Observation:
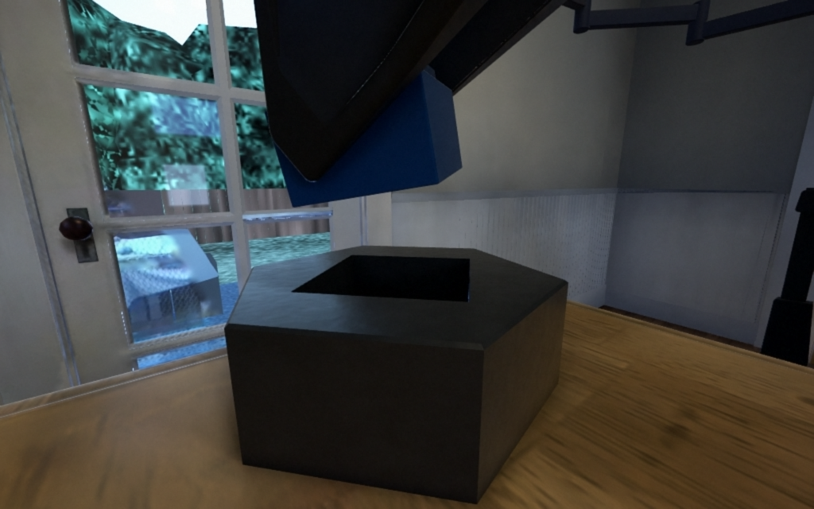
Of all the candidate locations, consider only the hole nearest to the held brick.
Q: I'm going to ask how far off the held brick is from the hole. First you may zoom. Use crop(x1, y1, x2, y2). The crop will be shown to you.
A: crop(150, 0, 550, 400)
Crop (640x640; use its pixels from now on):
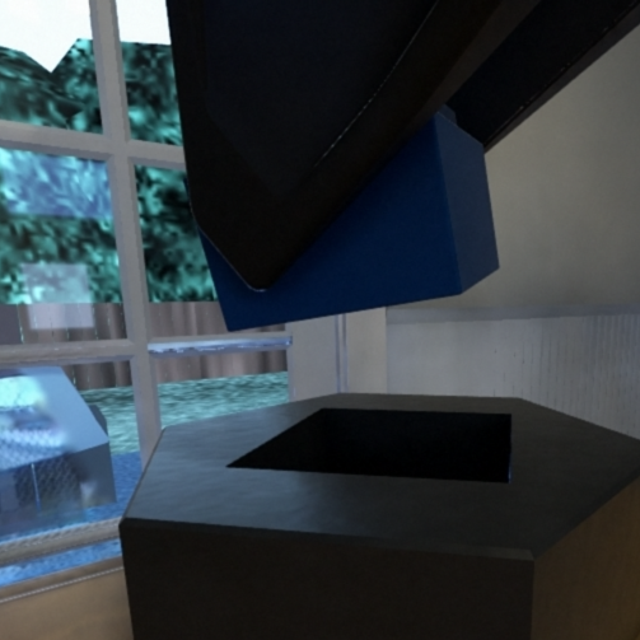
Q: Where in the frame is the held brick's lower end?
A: [379, 296]
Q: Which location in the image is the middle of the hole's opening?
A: [393, 435]
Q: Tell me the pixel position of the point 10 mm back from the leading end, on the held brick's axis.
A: [365, 227]
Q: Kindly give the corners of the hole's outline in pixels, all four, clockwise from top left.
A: [223, 467], [323, 407], [511, 413], [511, 484]
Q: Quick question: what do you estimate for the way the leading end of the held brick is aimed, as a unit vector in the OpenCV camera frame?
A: [0.19, 0.94, 0.29]
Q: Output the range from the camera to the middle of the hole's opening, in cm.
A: 8.1 cm
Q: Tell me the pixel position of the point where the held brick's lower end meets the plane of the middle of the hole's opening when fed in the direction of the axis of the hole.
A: [382, 433]
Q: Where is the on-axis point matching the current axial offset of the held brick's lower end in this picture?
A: [391, 296]
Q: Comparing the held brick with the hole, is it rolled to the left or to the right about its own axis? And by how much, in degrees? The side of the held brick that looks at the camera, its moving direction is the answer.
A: Left, 7°
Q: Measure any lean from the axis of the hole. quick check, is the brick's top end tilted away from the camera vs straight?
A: no
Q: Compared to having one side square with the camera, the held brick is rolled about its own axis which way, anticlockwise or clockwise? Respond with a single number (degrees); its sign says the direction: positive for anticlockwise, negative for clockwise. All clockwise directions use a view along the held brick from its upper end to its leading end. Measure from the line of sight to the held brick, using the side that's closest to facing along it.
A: -21
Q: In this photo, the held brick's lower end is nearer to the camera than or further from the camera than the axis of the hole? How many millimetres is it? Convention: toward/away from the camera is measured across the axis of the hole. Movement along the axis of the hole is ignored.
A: Further, 1.7 mm
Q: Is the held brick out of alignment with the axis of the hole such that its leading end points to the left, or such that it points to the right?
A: Right
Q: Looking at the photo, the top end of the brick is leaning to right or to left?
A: left
